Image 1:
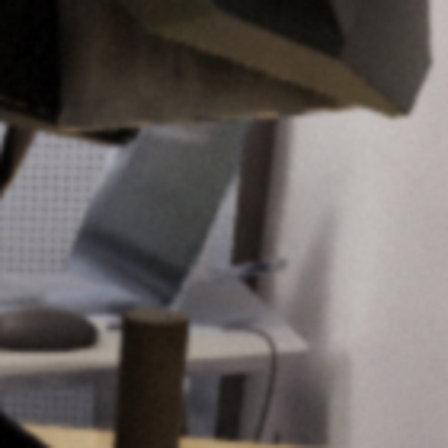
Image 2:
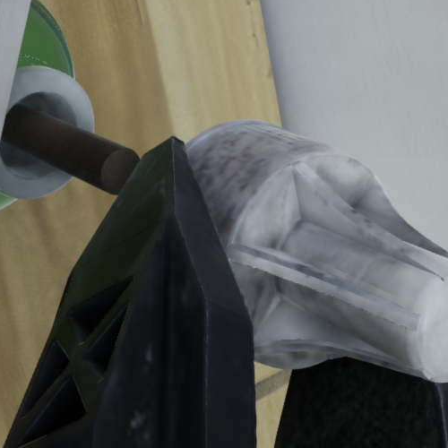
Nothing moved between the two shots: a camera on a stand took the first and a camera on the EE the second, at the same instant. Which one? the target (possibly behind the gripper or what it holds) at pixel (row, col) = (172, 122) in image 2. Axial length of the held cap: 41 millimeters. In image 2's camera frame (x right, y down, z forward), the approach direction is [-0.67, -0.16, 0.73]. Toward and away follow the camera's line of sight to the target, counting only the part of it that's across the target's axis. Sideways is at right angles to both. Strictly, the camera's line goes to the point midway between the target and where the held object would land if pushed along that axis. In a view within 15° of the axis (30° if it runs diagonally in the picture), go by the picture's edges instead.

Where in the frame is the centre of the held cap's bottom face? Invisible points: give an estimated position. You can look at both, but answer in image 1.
[205, 120]
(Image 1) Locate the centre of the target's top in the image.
[155, 314]
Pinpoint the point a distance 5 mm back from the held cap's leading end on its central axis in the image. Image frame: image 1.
[205, 67]
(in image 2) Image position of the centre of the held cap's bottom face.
[234, 224]
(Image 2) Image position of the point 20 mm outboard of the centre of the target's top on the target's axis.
[210, 213]
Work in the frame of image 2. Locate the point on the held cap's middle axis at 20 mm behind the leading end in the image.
[330, 268]
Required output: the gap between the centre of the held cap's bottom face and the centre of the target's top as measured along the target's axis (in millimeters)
20 mm
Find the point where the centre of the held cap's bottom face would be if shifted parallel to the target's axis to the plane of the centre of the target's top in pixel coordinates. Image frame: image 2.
[143, 182]
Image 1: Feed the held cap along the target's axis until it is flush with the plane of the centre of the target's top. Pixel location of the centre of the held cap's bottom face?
[187, 323]
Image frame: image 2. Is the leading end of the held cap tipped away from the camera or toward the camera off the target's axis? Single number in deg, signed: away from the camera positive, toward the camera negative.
+7.1
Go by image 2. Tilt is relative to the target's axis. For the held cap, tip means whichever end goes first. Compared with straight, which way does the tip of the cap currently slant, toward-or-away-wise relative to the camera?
Away from the camera
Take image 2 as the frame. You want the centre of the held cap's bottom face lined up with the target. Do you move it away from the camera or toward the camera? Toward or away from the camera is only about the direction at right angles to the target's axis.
Toward
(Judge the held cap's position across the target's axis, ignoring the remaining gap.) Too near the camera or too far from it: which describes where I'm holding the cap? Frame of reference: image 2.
Too far from it.
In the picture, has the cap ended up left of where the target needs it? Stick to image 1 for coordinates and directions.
No
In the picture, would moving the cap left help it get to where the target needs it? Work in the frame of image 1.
Yes
